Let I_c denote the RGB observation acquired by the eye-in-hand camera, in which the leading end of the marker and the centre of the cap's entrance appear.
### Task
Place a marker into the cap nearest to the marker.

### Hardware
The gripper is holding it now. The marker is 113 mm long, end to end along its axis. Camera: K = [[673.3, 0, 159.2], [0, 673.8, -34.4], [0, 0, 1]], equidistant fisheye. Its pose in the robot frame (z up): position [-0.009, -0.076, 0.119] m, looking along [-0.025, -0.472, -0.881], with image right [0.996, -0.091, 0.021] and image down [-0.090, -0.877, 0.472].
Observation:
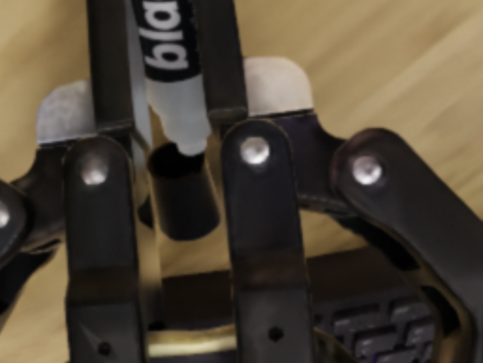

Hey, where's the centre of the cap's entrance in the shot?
(175, 160)
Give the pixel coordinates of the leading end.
(197, 168)
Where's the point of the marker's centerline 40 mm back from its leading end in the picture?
(171, 32)
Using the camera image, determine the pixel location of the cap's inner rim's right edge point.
(200, 154)
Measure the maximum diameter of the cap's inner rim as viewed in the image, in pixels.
50 px
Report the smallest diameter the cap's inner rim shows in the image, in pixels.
34 px
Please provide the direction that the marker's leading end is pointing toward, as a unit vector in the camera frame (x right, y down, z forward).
[0.17, 0.89, 0.42]
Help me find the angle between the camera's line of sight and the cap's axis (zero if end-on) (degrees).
46°
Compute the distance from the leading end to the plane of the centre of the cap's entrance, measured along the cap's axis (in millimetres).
5 mm
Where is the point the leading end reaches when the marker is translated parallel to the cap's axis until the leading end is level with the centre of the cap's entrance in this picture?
(199, 181)
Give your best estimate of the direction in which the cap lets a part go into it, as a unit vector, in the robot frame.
[0.09, -1.00, 0.00]
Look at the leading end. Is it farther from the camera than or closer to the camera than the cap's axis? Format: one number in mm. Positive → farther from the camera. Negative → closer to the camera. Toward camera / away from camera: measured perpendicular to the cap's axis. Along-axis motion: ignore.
-10
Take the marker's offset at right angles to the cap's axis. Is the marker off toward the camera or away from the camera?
toward the camera
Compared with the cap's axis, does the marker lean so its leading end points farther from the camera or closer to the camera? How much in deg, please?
Closer, 3°
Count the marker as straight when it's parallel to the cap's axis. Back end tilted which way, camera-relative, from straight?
Away from the camera.
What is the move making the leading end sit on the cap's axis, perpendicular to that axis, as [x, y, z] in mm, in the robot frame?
[-5.7, -0.5, -9.0]
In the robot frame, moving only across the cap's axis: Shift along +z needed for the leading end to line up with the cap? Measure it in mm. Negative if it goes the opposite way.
-9
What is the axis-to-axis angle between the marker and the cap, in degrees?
3°
